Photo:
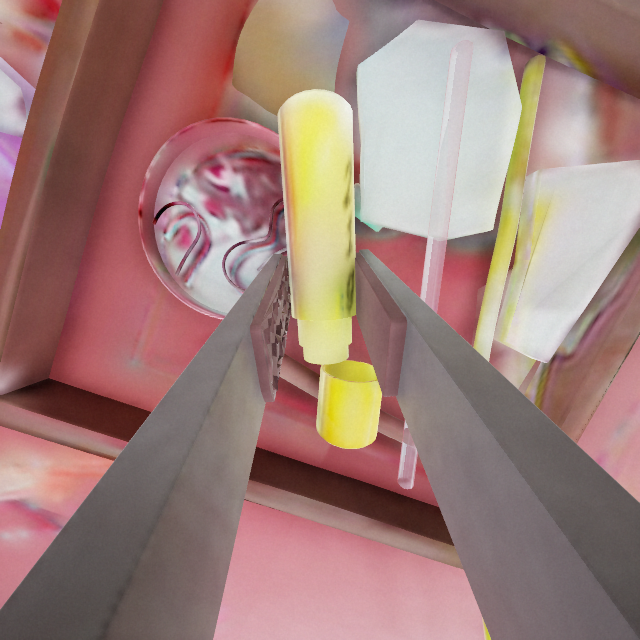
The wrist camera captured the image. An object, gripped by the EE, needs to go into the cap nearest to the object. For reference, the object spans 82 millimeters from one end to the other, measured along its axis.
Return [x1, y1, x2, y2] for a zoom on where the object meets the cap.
[190, 140, 470, 420]
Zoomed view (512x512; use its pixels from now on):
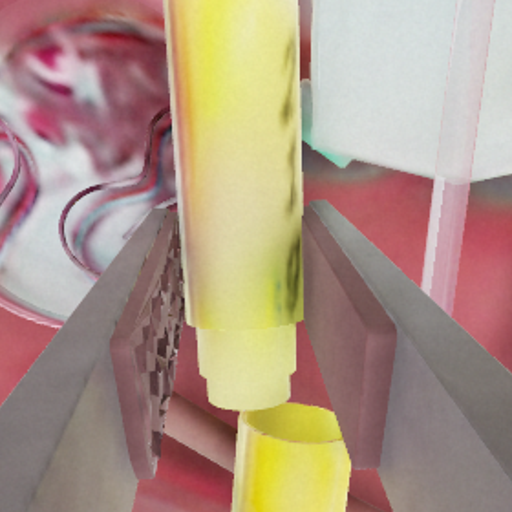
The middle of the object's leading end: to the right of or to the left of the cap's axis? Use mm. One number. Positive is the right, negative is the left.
-10.4
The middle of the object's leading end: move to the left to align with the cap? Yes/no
No
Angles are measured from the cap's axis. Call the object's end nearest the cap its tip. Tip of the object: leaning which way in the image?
Right
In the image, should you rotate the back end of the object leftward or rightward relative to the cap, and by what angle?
Rightward, 7°
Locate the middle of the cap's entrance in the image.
(296, 421)
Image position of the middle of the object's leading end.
(249, 395)
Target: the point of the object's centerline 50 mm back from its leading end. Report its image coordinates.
(237, 144)
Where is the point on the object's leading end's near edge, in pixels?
(245, 410)
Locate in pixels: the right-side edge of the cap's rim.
(347, 426)
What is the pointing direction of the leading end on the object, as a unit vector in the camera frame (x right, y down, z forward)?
[0.05, 0.98, 0.19]
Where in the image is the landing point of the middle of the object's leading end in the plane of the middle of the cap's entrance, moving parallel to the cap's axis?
(247, 416)
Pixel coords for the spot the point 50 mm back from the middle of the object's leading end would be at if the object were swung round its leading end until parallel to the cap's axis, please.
(269, 145)
